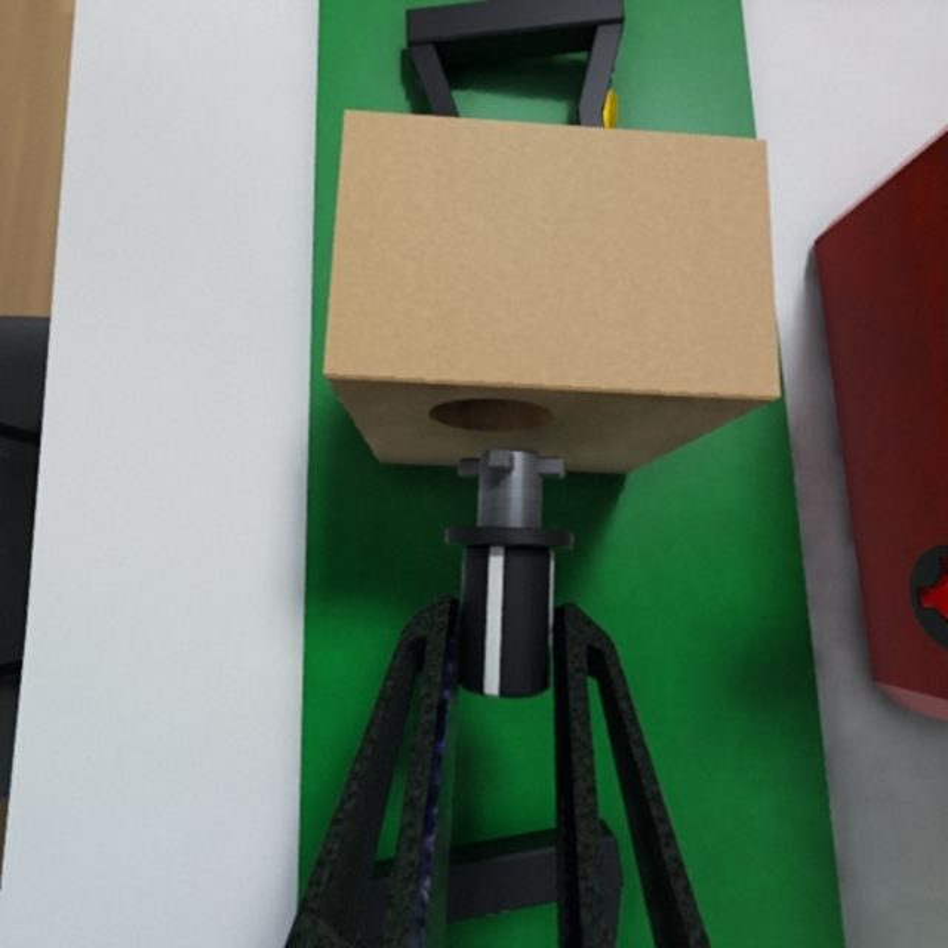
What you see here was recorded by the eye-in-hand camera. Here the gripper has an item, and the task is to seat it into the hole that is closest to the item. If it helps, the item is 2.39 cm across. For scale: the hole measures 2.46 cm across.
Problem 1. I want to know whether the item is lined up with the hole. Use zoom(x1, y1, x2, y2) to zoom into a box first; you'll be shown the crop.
zoom(200, 260, 690, 750)
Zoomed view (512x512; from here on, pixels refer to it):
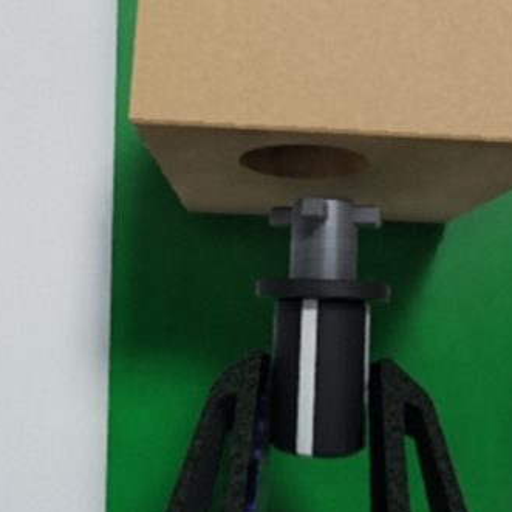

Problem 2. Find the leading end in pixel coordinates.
(325, 201)

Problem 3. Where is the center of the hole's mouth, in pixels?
(304, 163)

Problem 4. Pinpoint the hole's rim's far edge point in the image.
(304, 178)

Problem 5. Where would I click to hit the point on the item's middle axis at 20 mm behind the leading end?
(321, 309)

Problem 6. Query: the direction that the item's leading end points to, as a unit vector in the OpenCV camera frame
[0.04, -0.99, 0.15]

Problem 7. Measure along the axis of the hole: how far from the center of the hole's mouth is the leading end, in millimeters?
7 mm

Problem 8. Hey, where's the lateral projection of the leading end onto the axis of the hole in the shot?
(302, 200)

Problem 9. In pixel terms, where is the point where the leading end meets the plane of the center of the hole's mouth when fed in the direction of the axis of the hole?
(326, 163)

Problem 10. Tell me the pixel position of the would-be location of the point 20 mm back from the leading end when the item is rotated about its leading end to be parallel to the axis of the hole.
(322, 309)

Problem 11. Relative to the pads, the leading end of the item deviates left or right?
Right

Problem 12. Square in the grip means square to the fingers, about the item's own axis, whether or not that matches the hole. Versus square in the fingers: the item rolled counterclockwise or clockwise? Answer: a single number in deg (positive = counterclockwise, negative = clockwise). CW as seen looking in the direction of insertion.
-33.2

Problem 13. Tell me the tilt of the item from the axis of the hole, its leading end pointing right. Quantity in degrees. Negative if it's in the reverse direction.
+0.5
